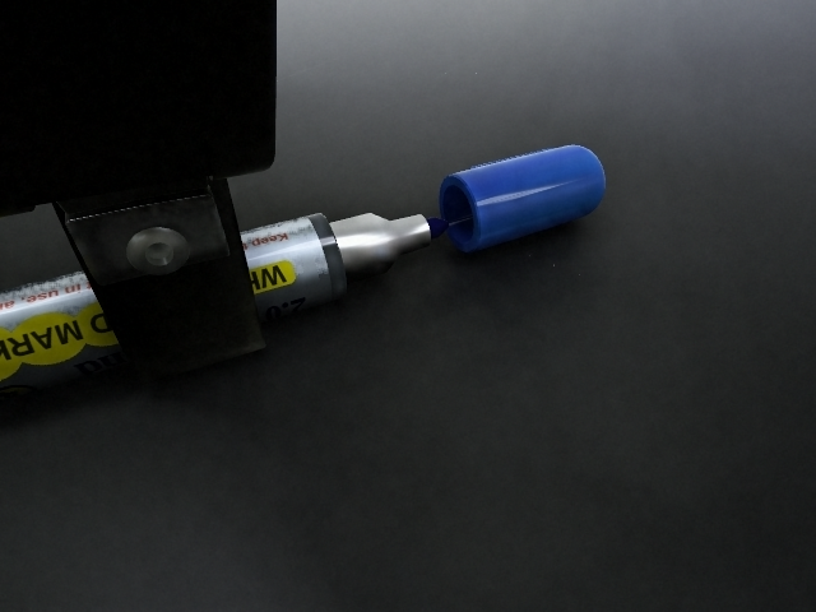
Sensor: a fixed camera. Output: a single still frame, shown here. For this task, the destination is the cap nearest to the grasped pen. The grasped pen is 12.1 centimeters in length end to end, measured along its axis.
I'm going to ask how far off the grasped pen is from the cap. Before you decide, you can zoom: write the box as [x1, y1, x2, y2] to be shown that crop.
[330, 150, 510, 330]
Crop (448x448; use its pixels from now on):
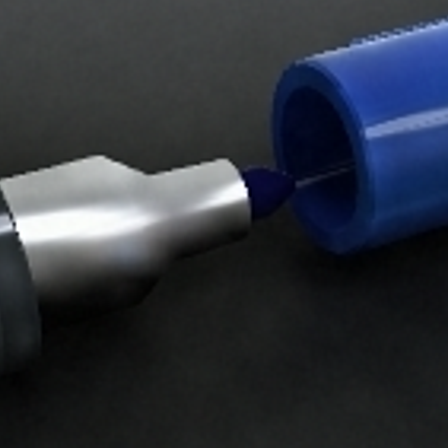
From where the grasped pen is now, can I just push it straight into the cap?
Yes. It's lined up and straight, so slide it straight in.
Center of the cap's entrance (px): [317, 160]
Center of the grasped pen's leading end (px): [294, 182]
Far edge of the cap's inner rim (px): [286, 169]
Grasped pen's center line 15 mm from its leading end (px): [141, 224]
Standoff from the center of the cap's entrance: 2.0 mm
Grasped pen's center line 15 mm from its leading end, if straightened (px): [141, 226]
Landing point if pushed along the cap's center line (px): [314, 177]
